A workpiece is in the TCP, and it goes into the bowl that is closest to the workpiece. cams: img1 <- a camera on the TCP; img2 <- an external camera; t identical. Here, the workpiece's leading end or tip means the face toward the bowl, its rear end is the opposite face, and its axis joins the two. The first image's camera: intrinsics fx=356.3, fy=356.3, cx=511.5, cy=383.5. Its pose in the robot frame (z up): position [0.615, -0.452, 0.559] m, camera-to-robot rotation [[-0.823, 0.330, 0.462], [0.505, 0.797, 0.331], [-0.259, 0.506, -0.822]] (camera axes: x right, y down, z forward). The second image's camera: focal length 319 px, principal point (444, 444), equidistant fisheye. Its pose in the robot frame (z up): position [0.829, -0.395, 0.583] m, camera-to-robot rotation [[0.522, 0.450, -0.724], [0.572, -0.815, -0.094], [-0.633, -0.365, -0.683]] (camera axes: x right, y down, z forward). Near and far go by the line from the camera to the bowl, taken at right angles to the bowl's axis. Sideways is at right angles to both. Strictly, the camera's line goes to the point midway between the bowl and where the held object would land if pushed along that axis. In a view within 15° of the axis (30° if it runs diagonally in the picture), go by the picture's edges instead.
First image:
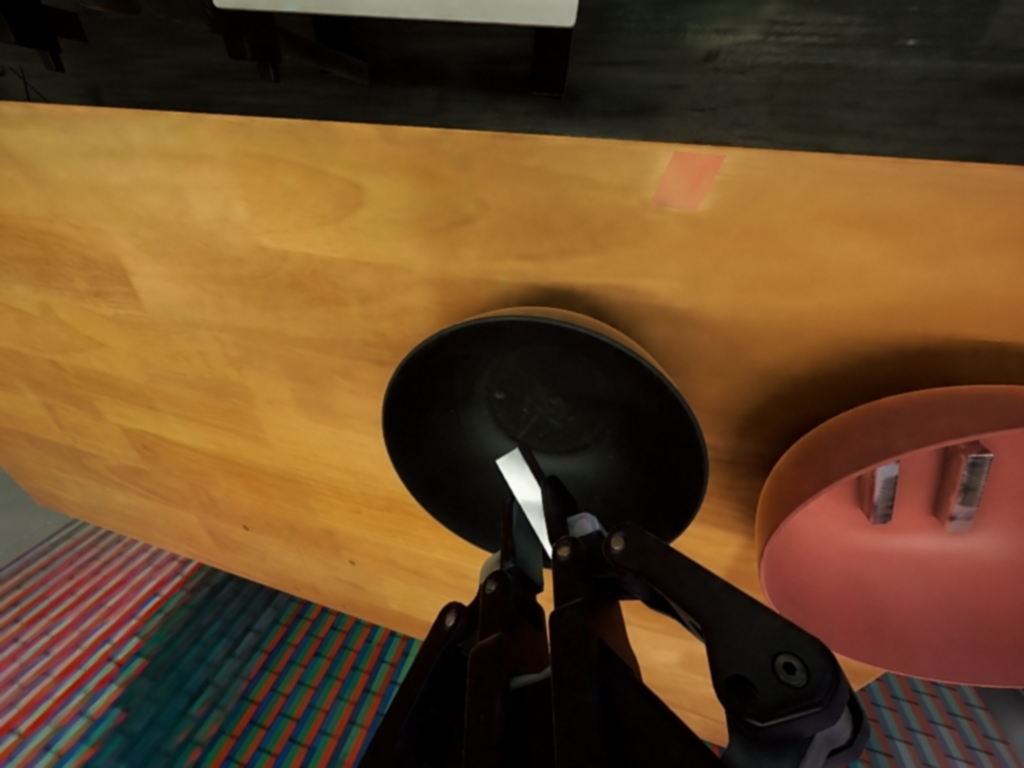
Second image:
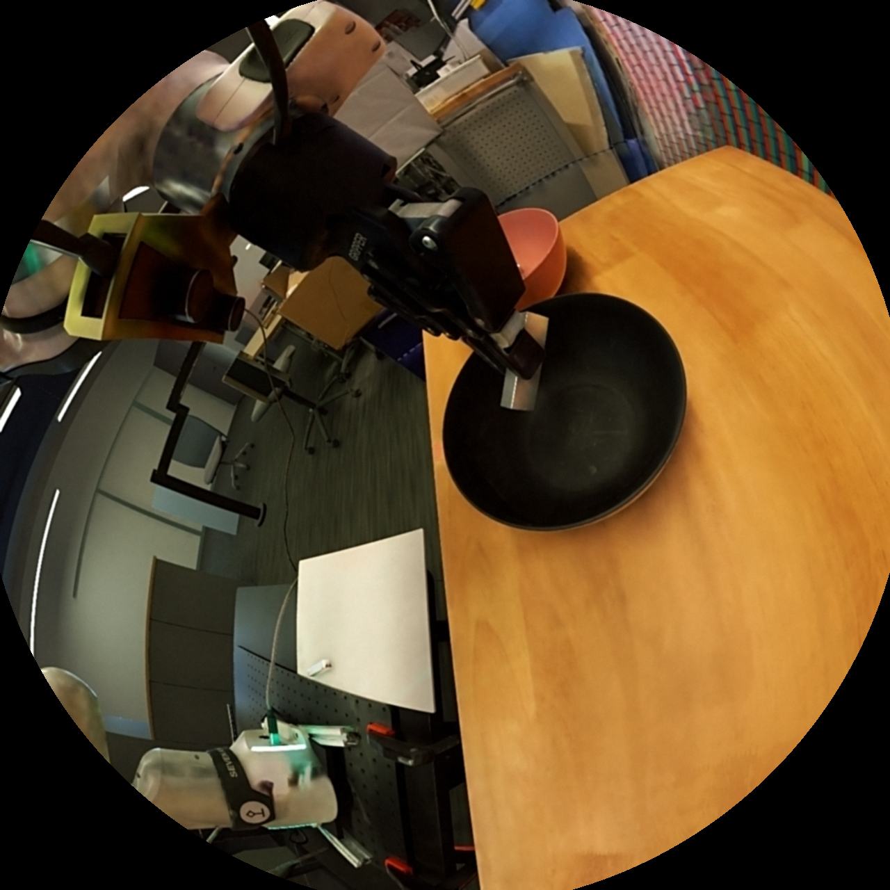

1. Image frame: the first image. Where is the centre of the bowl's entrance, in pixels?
(527, 470)
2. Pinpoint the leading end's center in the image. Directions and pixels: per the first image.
(544, 499)
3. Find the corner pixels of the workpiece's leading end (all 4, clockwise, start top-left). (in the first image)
(504, 453), (526, 441), (587, 547), (563, 558)
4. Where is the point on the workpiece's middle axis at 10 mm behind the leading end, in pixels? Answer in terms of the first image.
(541, 505)
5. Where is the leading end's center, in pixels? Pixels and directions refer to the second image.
(535, 364)
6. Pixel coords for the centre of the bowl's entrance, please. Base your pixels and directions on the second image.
(547, 391)
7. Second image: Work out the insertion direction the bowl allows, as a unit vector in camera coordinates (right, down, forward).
[0.63, 0.36, 0.68]
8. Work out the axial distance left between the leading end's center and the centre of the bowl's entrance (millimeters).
14 mm
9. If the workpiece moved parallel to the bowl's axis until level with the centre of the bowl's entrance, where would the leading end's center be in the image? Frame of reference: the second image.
(545, 376)
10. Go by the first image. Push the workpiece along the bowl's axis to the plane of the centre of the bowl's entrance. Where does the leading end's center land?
(549, 478)
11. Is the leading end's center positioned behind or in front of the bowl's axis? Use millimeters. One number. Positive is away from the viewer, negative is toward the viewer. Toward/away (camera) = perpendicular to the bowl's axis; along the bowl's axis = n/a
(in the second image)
+11
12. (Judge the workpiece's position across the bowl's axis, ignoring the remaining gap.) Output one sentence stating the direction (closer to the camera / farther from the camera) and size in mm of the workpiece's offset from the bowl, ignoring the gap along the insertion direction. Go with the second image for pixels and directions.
The workpiece is 11 mm farther from the camera.
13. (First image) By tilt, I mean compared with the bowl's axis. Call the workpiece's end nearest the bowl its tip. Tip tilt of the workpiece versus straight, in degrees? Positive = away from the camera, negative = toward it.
+31°
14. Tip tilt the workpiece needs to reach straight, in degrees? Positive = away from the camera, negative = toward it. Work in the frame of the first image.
-31°
